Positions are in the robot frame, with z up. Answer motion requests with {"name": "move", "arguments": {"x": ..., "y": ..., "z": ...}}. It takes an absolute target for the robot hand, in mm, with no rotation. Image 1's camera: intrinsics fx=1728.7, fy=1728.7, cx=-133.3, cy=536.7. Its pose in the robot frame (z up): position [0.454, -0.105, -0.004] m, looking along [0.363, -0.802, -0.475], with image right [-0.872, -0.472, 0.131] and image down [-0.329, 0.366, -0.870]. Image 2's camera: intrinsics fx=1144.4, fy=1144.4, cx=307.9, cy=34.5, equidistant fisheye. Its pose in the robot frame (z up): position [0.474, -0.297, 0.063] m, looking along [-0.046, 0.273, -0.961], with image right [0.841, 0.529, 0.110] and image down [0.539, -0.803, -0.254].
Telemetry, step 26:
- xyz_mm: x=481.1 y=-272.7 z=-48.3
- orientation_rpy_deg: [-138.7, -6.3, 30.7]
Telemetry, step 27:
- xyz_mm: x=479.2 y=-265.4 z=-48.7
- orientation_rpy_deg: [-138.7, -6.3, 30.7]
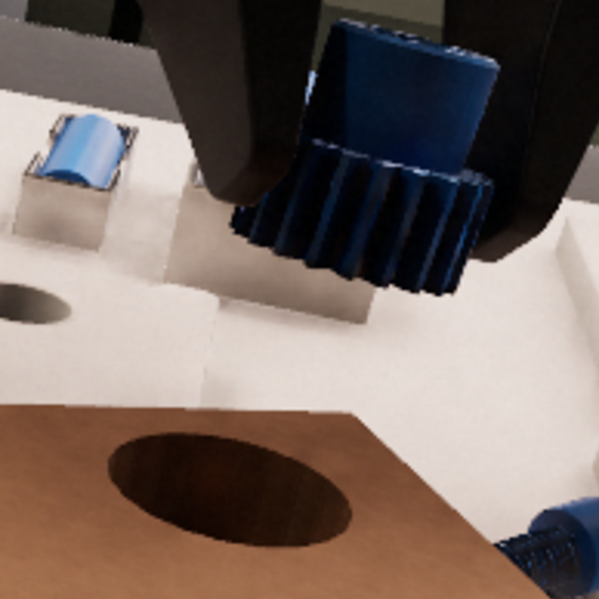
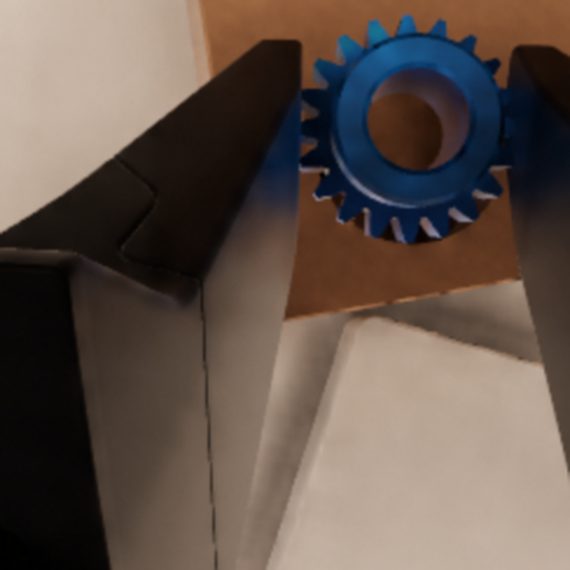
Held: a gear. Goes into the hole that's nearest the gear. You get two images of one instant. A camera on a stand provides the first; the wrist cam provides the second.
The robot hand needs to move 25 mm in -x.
{"name": "move", "arguments": {"x": 454.2, "y": -265.4, "z": -48.7}}
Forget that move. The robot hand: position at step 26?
x=481.1 y=-272.7 z=-48.3
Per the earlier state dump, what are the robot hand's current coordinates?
x=479.2 y=-265.4 z=-48.7
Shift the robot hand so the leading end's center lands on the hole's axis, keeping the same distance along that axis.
{"name": "move", "arguments": {"x": 482.9, "y": -259.9, "z": -48.7}}
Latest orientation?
[-138.7, -6.3, 30.7]
